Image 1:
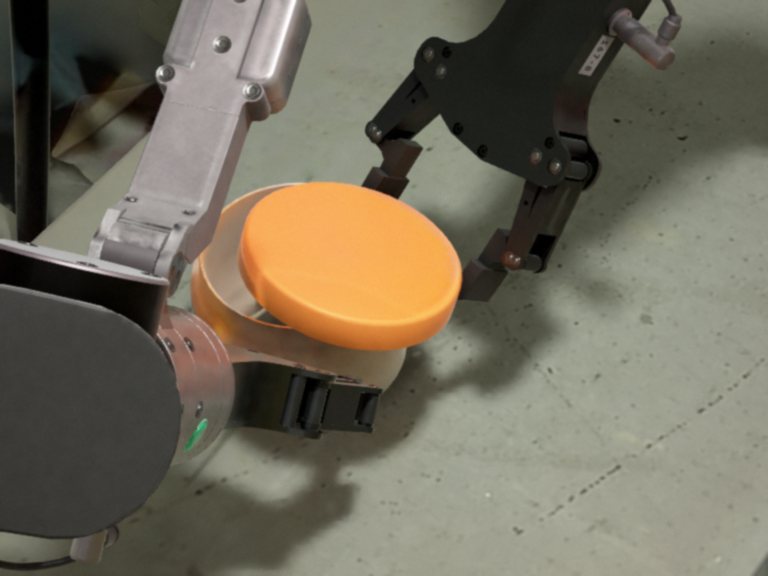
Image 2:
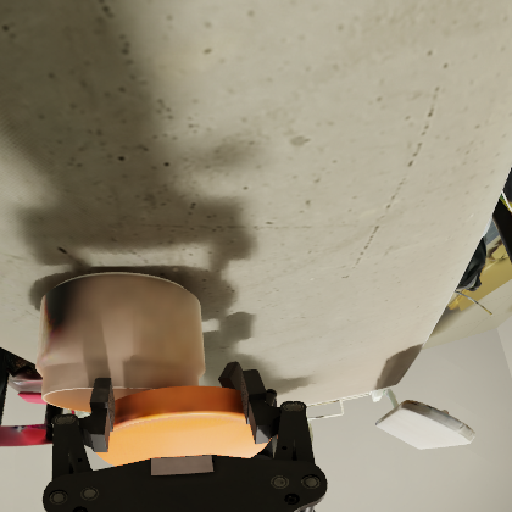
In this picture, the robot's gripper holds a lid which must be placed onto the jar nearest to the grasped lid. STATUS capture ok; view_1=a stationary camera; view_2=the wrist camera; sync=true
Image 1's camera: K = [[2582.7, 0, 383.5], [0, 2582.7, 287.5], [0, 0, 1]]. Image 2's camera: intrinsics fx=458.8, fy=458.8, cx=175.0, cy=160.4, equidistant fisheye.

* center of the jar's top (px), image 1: [299, 254]
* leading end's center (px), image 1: [346, 275]
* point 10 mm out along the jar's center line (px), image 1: [298, 238]
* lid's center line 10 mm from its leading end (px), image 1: [352, 256]
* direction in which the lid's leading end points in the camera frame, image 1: [-0.25, 0.76, 0.60]
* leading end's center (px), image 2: [181, 425]
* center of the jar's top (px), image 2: [120, 402]
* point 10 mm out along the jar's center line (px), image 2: [120, 420]
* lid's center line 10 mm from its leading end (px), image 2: [182, 443]
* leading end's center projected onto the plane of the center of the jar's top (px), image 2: [179, 400]
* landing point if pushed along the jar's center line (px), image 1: [346, 298]
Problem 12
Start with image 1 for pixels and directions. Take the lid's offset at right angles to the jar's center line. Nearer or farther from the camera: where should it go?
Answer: farther
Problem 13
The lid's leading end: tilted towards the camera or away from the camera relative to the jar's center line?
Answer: towards
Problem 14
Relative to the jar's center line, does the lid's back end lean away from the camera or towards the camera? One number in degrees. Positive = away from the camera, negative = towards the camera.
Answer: +9.2
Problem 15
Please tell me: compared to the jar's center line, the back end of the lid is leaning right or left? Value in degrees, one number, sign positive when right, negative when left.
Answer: +13.7
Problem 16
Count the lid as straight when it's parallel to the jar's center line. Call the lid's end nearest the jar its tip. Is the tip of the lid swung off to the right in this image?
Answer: No.
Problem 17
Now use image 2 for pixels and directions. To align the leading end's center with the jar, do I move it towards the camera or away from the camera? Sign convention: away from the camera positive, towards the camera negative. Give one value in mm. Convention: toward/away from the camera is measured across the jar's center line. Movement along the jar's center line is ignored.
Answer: +2.5
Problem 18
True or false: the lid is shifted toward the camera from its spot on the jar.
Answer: True
